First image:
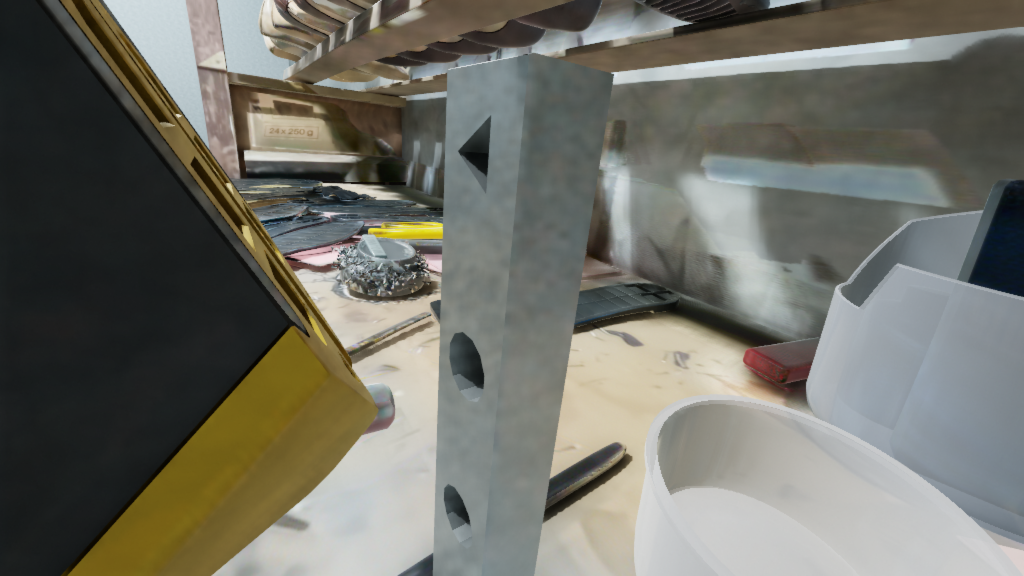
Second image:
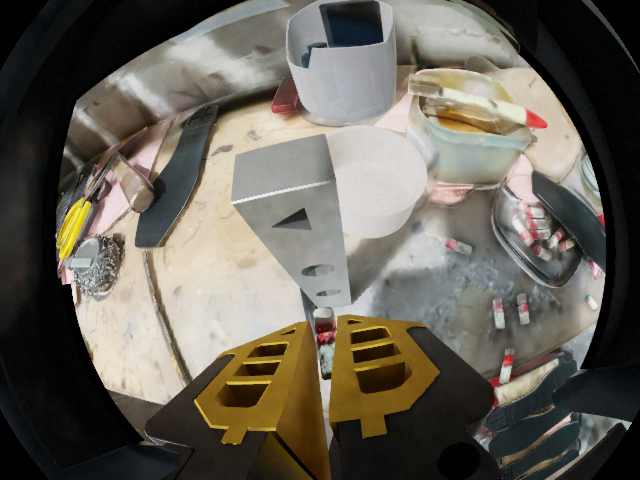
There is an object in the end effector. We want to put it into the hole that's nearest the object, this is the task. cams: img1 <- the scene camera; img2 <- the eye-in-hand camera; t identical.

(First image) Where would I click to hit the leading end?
[388, 404]

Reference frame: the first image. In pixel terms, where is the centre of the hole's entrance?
[465, 366]

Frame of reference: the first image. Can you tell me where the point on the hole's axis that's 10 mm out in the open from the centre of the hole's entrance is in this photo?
[418, 379]

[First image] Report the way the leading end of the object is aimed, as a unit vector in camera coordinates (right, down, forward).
[0.80, -0.05, 0.60]

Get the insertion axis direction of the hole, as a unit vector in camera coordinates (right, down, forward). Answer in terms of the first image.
[0.81, -0.13, 0.57]

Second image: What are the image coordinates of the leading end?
[323, 309]

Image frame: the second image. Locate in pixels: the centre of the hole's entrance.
[318, 270]

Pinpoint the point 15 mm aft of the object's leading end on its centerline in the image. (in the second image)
[328, 345]

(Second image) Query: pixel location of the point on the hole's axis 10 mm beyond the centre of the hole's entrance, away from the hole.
[321, 294]

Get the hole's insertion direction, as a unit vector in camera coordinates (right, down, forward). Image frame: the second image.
[-0.13, -0.89, 0.44]

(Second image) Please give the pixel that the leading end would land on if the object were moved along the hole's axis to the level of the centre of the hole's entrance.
[318, 273]

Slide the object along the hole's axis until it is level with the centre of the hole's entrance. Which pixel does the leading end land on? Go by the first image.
[463, 381]

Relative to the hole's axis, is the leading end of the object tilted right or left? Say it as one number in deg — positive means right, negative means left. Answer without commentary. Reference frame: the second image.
0

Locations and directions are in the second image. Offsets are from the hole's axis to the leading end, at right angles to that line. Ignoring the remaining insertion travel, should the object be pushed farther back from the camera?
No.

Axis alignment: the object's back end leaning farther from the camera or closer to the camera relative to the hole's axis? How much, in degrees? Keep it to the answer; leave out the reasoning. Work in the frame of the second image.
5° closer

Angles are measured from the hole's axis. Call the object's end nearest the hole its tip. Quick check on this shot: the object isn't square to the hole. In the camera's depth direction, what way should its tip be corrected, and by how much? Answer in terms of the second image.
Toward the camera, 5°
